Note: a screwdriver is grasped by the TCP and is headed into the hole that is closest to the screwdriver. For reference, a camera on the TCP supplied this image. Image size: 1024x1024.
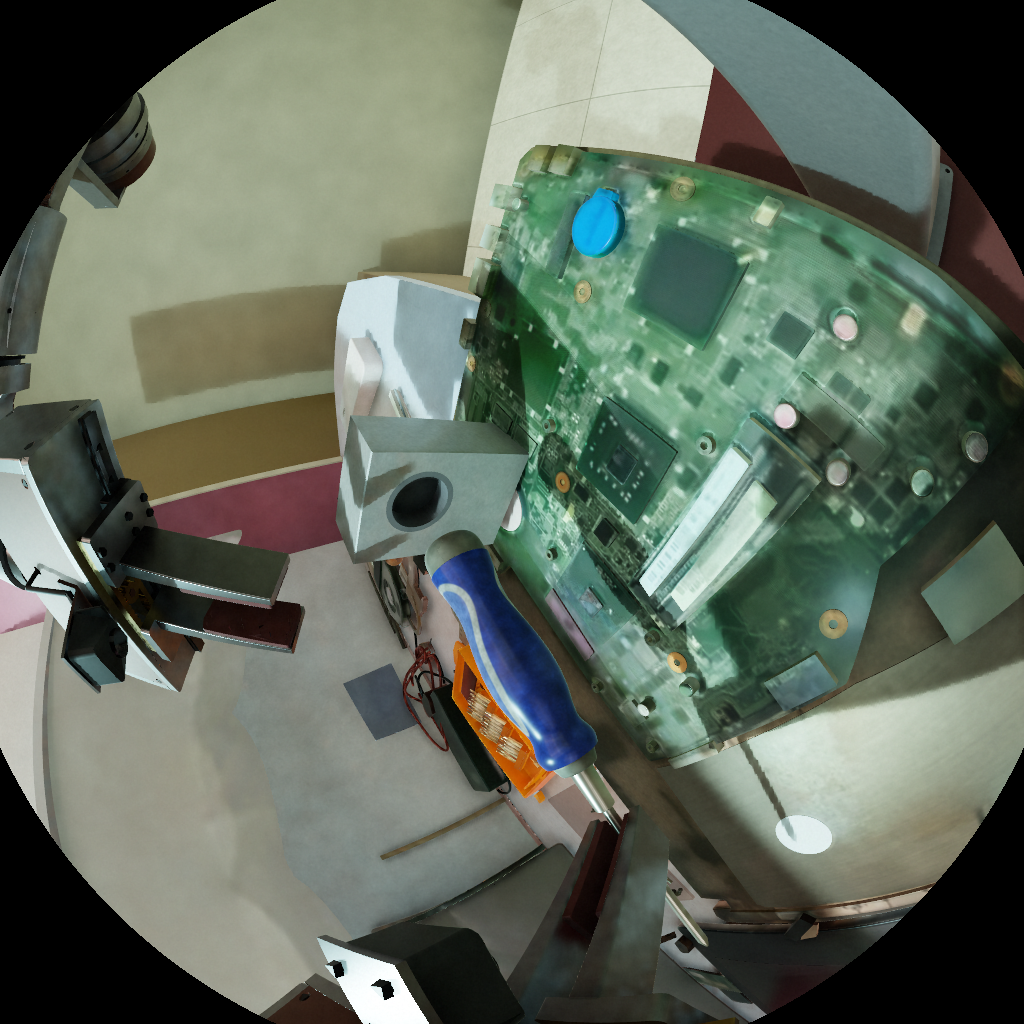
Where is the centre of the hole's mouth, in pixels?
(420, 503)
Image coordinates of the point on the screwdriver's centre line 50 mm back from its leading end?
(512, 659)
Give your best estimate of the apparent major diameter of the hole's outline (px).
61 px
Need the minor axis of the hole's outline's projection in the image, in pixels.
44 px
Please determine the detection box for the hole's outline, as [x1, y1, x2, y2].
[392, 477, 447, 527]
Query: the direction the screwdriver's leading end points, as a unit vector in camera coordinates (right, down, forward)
[-0.50, -0.78, 0.39]
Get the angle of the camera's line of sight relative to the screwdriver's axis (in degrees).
66 deg
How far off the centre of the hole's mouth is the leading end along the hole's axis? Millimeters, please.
23.4 mm
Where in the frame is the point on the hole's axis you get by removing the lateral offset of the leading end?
(445, 539)
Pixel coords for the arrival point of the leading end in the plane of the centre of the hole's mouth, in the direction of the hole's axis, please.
(420, 503)
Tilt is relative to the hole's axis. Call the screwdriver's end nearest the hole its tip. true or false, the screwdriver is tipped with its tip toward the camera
true
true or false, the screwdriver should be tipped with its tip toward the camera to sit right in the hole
false
